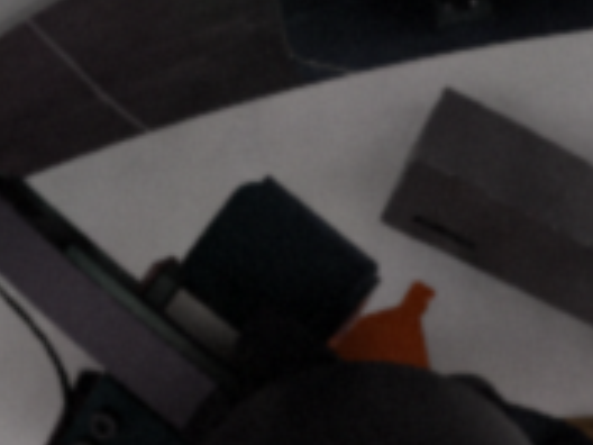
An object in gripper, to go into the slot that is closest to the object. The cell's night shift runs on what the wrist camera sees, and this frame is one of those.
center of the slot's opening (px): x=444, y=232
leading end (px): x=425, y=287
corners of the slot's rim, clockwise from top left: x=415, y=214, x=476, y=244, x=472, y=249, x=411, y=220
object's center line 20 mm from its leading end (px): x=397, y=332
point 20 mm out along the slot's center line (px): x=428, y=277
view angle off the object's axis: 55°
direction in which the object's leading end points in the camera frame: [0.45, -0.71, 0.54]
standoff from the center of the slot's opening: 22.9 mm
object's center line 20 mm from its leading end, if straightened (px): x=407, y=338
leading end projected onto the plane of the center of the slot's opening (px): x=443, y=234
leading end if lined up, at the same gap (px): x=426, y=284

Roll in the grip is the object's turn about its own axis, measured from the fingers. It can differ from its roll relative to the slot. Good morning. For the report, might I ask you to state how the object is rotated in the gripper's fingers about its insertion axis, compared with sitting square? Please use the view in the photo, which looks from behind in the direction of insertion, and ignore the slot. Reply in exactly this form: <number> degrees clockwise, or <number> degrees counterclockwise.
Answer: 12 degrees counterclockwise

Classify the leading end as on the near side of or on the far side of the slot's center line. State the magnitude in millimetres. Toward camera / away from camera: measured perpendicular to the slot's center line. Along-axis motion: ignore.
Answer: 1.6 mm to the far side
